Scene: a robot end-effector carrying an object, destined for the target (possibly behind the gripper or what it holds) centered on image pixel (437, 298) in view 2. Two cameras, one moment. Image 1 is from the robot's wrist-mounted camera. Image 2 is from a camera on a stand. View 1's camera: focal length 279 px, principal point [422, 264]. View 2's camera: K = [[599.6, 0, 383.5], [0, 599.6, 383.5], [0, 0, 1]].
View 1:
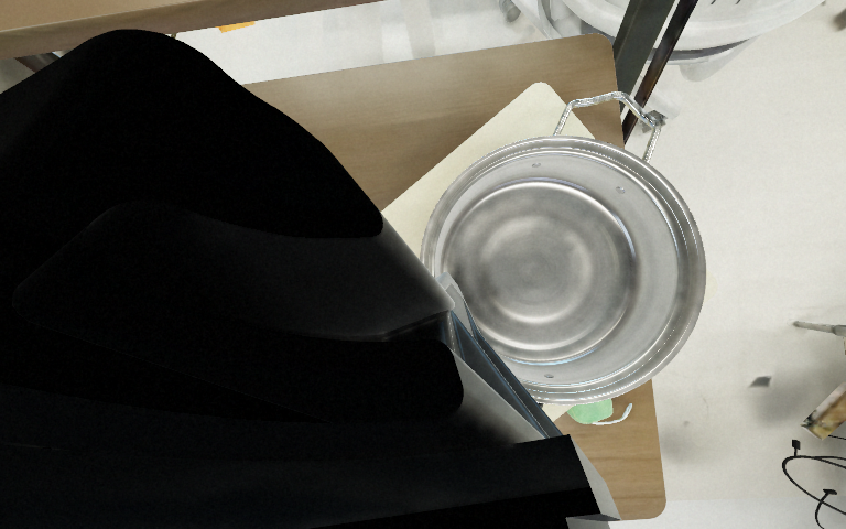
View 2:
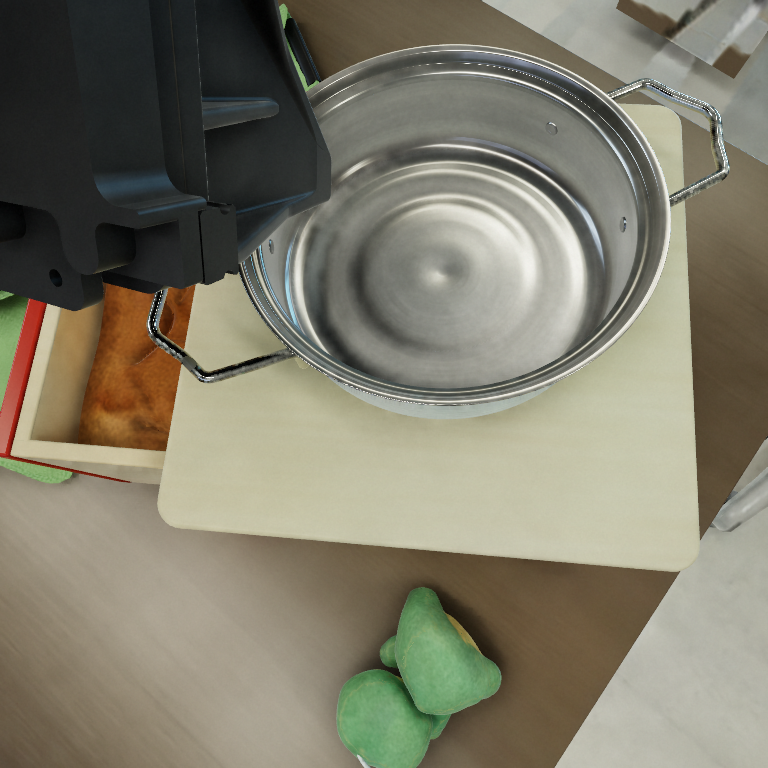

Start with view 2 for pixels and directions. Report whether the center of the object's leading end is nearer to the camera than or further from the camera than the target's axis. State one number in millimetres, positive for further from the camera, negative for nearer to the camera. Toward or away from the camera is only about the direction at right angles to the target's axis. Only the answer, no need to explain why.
0.5
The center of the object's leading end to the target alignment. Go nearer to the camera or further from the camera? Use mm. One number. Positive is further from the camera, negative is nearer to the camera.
-0.5
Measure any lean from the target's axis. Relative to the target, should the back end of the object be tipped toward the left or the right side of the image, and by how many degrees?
Toward the right side, 3 degrees
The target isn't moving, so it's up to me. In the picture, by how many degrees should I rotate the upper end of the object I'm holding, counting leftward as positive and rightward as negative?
-3°
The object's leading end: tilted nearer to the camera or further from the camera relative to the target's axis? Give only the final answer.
Nearer
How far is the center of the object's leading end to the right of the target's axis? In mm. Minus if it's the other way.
0.6
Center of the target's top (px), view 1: [521, 270]
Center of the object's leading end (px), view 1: [532, 269]
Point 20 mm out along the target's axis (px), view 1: [534, 271]
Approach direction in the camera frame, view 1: [0.04, 0.00, 1.00]
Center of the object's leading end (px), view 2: [442, 272]
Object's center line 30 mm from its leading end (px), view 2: [444, 201]
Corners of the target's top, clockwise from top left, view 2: [230, 83], [682, 104], [703, 575], [151, 525]
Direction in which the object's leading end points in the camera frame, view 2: [0.08, 0.36, 0.93]
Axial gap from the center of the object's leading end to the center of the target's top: 17.7 mm
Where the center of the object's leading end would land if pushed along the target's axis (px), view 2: [439, 297]
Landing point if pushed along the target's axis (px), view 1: [521, 269]
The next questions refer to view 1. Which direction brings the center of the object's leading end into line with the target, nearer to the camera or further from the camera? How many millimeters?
Nearer, 0.1 mm
